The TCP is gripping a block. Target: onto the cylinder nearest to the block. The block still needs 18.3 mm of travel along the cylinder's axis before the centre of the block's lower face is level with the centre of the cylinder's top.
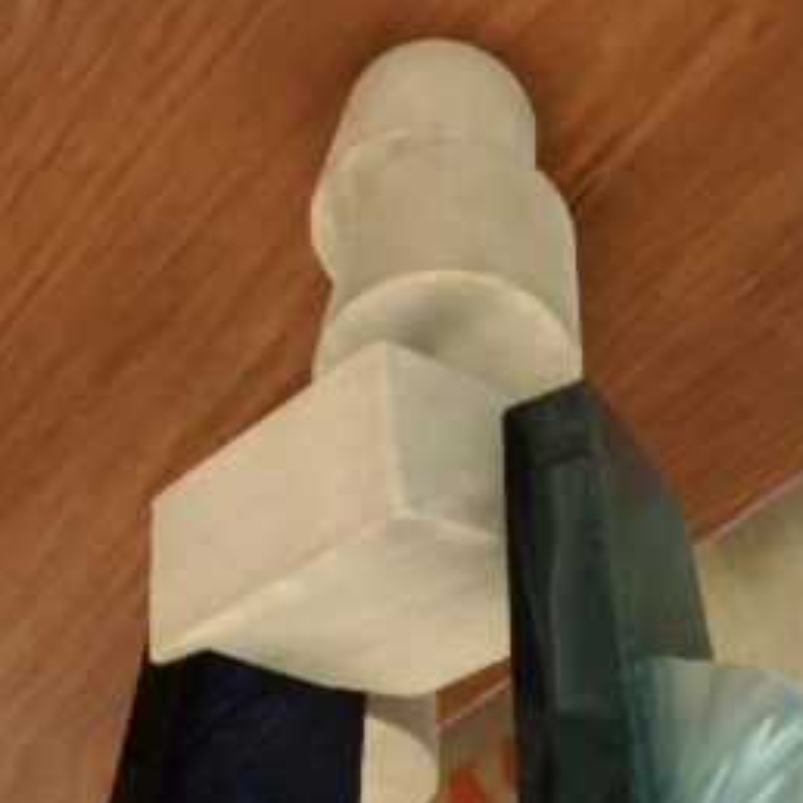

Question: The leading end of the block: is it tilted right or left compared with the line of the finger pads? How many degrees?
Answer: 0 degrees
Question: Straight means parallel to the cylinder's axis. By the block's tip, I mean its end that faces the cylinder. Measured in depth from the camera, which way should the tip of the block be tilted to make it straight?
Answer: Away from the camera
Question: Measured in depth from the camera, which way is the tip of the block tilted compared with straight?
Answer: Toward the camera
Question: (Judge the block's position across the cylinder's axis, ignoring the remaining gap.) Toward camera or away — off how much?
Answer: 5 mm toward the camera.
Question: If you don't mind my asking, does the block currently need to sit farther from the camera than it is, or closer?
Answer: farther
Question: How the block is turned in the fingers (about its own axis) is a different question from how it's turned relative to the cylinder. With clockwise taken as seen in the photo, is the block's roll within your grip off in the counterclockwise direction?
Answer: Yes
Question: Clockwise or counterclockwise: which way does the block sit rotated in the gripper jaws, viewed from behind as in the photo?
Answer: Counterclockwise
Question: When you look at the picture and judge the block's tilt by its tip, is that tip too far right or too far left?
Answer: The tip is too far left.
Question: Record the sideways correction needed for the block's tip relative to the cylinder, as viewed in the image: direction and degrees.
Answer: Right, 13°
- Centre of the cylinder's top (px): x=448, y=390
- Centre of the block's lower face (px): x=392, y=465
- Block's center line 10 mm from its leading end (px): x=403, y=572
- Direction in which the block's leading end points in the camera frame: [-0.17, -0.82, 0.54]
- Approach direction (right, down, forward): [0.01, -0.59, 0.81]
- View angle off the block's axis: 62 degrees
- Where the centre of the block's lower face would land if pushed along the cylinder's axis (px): x=413, y=343
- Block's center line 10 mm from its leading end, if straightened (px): x=377, y=550
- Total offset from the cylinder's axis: 7 mm
